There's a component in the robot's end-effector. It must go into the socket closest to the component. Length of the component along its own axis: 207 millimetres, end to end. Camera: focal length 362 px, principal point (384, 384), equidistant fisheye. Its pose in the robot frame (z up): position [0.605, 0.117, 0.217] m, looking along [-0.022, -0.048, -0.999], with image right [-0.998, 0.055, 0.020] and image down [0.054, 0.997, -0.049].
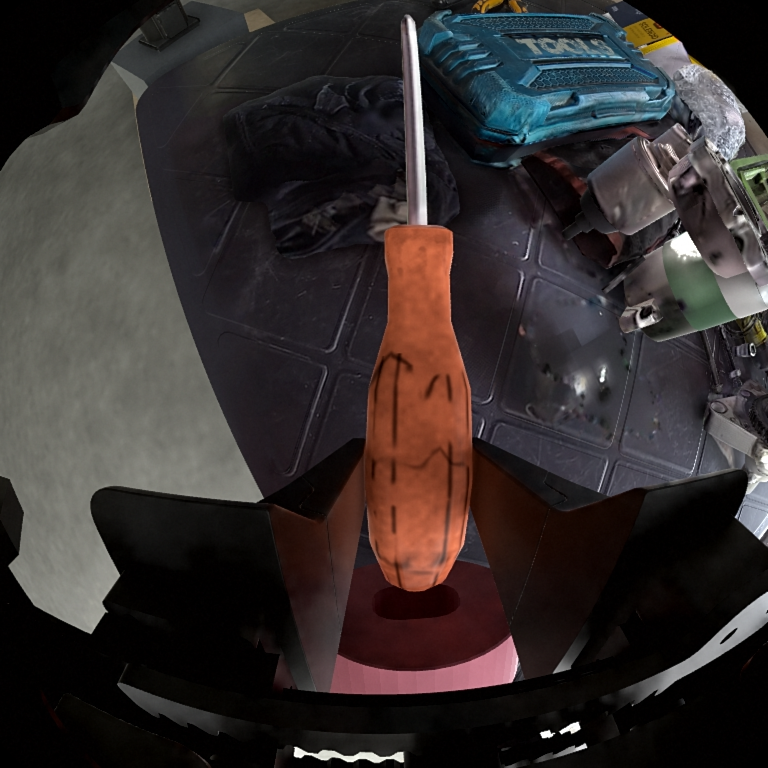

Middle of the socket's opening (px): (415, 600)
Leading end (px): (415, 582)
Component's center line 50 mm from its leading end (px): (419, 438)
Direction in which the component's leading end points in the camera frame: [0.01, 1.00, 0.10]
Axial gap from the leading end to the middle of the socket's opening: 12.6 mm
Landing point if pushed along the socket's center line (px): (416, 612)
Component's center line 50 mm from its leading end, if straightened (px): (408, 434)
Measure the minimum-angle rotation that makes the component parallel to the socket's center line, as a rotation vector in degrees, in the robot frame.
[8, 0, 3]
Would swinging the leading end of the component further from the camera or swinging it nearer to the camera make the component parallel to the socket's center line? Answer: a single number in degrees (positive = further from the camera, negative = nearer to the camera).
-8.1
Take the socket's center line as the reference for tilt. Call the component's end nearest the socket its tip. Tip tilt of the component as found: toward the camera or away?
As found, the tip is tilted 8.1° away from the camera.
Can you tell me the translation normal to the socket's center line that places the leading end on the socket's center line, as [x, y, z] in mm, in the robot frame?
[-0.7, 0.0, -8.5]
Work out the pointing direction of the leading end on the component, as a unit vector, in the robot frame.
[0.05, 0.99, -0.14]
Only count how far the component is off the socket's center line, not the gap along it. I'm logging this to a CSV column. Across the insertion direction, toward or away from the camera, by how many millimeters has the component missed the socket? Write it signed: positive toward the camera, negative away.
8.5
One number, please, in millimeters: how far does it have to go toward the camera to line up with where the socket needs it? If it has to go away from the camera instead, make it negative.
-8.5 mm
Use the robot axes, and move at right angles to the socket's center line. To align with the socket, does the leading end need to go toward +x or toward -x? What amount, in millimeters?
-x, 0.7 mm
